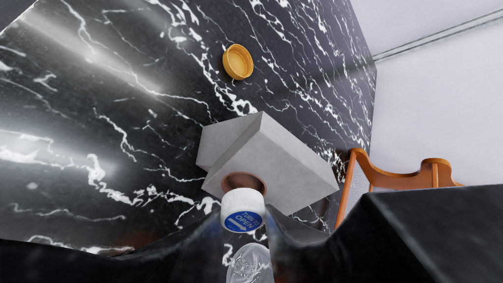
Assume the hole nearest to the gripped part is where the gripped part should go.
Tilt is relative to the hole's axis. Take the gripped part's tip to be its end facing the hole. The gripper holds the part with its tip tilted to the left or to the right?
The tip is tilted to the left.

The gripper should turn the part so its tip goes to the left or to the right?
So the tip goes to the right.

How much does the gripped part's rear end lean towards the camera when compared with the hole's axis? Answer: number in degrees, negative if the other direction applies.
2

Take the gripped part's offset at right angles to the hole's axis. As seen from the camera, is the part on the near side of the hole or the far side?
far

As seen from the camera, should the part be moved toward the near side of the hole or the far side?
near
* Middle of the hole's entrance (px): (243, 188)
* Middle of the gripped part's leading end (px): (242, 201)
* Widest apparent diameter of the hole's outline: 42 px
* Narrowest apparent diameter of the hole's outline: 27 px
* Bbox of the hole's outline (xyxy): [222, 172, 264, 201]
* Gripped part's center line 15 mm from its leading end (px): (243, 221)
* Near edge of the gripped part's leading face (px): (245, 187)
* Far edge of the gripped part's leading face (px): (240, 213)
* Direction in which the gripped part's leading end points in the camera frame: [-0.08, -0.57, 0.82]
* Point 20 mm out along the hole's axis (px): (238, 212)
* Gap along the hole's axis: 7 mm
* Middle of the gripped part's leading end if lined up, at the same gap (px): (242, 195)
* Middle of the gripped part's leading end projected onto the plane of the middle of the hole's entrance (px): (244, 193)
